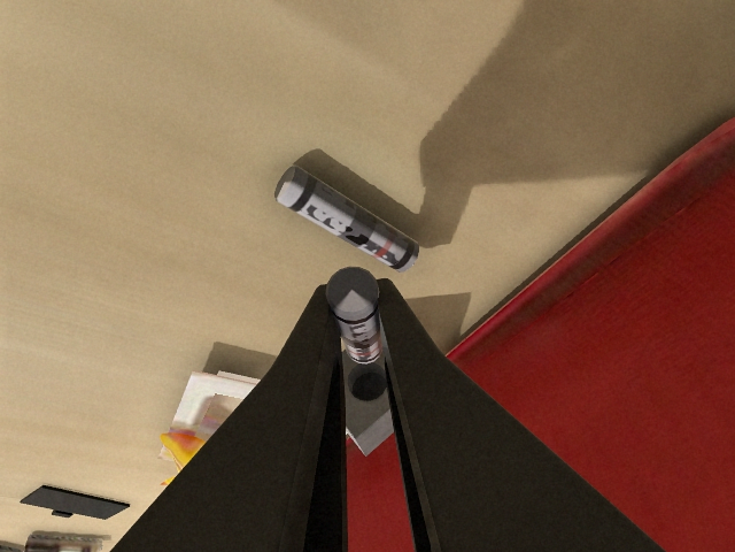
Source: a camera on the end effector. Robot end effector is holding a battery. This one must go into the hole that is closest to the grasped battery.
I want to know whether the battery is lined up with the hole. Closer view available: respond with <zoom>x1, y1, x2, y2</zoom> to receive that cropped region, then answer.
<zoom>240, 250, 420, 430</zoom>
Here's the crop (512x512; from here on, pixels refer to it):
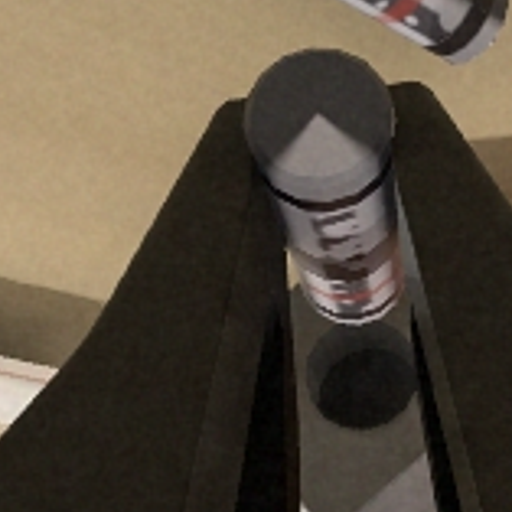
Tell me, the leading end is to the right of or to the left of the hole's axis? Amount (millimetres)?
Right, 2.3 mm
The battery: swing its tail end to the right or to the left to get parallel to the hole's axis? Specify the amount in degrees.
Left, 1 degree
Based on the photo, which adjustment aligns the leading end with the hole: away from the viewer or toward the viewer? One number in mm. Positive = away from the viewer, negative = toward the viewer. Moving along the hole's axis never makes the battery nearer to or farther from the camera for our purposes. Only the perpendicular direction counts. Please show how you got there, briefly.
Leading end at x=354, y=275, hole at x=361, y=372
Gap along the axis ≈ 22.1 mm
Pushed straight in, it lands at x=374, y=346
Its miss has a component of 20.8 px away from the viewer
Scale that way ≈ 8.77 px/mm
Offset = 20.8 / 8.77 = 2.4 mm
Answer: -2.4
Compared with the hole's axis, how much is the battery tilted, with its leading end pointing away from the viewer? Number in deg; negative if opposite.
7
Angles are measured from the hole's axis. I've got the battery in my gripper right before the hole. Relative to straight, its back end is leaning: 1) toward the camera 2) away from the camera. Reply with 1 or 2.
1
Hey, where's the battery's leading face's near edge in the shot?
x=369, y=324
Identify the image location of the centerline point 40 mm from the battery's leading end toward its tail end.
x=322, y=133
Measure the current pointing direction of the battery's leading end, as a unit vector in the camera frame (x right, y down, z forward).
[0.05, 0.38, 0.92]
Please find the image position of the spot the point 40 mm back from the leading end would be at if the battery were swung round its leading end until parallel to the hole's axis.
x=297, y=75
